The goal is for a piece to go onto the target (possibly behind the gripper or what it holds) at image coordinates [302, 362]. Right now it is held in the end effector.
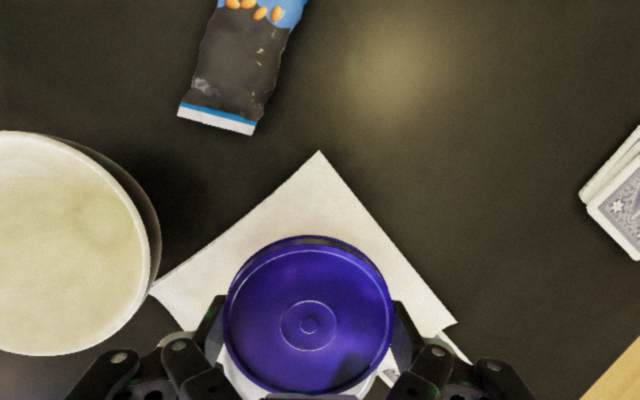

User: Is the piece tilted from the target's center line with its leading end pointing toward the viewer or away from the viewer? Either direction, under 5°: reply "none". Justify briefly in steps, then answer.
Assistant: Leading end at (309, 313)
10 mm back along its center line: (309, 324)
If it were straight, that would be at (309, 324)
The difference has a component of 0.1 px away from the viewer
At about 1.8 px/mm, that's 0.1 / 1.8 = 0.1 mm
Its tail end leans asin(0.1 / 10) = 1° that way, so its leading end points toward the viewer
=> none
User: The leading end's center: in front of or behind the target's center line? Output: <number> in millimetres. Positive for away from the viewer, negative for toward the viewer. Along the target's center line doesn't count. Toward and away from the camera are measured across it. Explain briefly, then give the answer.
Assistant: Leading end at (309, 313), target at (302, 362)
Gap along the axis ≈ 1.0 mm
Pushed straight on, it lands at (309, 312)
Its miss has a component of 50.3 px toward the viewer
Scale that way ≈ 1.63 px/mm
Offset = 50.3 / 1.63 = 30.9 mm
=> -30.9
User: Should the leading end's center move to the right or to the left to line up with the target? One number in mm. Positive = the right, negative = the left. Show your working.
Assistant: Leading end at (309, 313), target at (302, 362)
Gap along the axis ≈ 1.0 mm
Pushed straight on, it lands at (309, 312)
Its miss has a component of 6.9 px to the right
Scale that way ≈ 1.83 px/mm
Offset = 6.9 / 1.83 = 3.8 mm
=> -3.8
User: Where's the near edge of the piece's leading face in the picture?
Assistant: (309, 234)
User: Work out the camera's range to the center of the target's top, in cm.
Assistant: 18.9 cm
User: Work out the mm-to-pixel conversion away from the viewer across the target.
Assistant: 1.6
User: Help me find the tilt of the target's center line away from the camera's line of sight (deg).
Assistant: 40°
